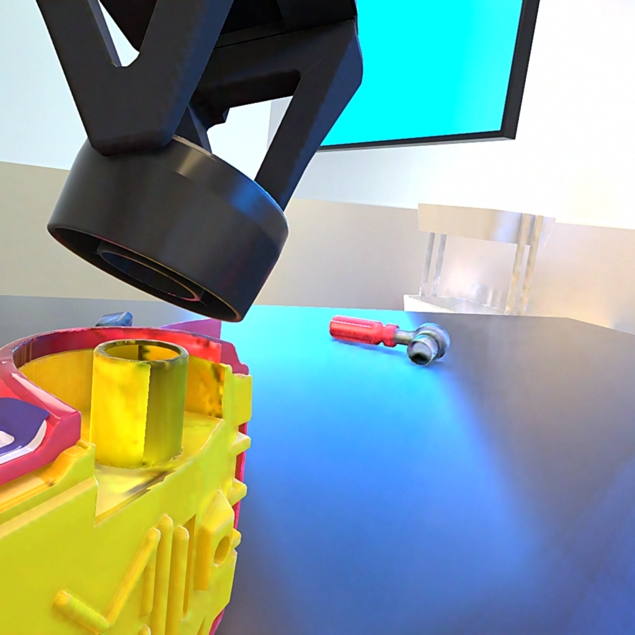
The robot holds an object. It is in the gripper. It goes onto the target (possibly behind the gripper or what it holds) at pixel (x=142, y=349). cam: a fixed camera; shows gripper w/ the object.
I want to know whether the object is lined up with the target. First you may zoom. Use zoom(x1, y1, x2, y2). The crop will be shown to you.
zoom(0, 150, 320, 470)
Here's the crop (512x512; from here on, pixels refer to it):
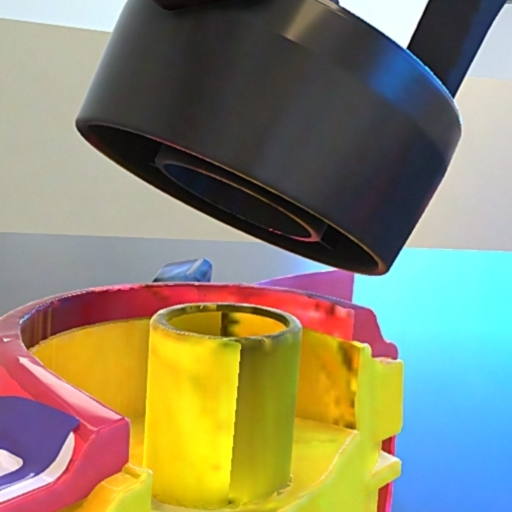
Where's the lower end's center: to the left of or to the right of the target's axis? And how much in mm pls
right, 0.2 mm
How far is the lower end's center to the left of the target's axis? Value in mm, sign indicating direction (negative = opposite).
-0.2
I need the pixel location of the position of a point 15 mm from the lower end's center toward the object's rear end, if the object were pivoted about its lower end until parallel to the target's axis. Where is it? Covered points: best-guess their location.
(244, 93)
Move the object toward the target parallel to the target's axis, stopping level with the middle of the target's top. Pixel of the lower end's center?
(229, 321)
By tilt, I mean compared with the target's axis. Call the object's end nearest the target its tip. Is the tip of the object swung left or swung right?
It's swung left.
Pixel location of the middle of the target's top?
(228, 319)
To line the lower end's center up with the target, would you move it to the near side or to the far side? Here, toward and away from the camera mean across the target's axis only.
far side
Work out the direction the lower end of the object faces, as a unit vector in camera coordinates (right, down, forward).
[-0.38, 0.90, -0.22]
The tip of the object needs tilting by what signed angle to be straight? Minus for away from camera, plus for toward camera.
-18.2°
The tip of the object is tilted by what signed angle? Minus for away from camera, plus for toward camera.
+18.2°
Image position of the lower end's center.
(236, 206)
